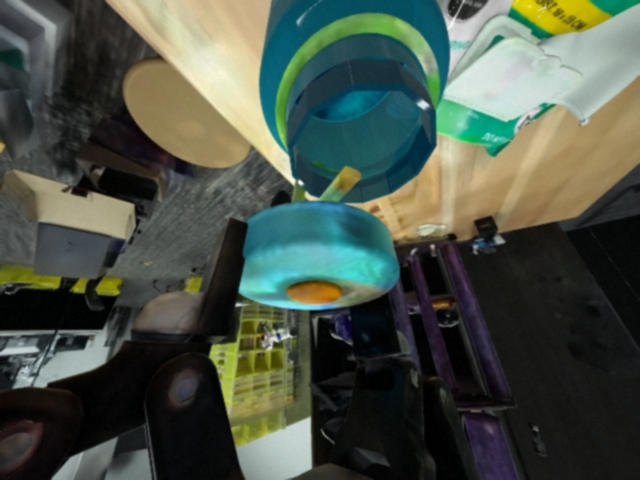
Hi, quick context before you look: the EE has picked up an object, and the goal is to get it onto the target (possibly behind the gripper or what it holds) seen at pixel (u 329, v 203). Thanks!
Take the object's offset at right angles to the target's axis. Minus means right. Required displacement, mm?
-8.6 mm
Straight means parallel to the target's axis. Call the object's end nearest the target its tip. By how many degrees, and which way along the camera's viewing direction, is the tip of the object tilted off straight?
8° away from the camera
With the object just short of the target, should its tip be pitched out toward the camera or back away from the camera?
Out toward the camera
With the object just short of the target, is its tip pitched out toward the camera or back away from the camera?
Back away from the camera
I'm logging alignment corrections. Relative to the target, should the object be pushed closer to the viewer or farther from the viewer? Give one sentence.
It should be pushed farther from the viewer.
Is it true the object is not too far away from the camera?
Yes
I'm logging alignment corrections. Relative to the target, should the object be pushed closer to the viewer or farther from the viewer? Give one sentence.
It should be pushed farther from the viewer.
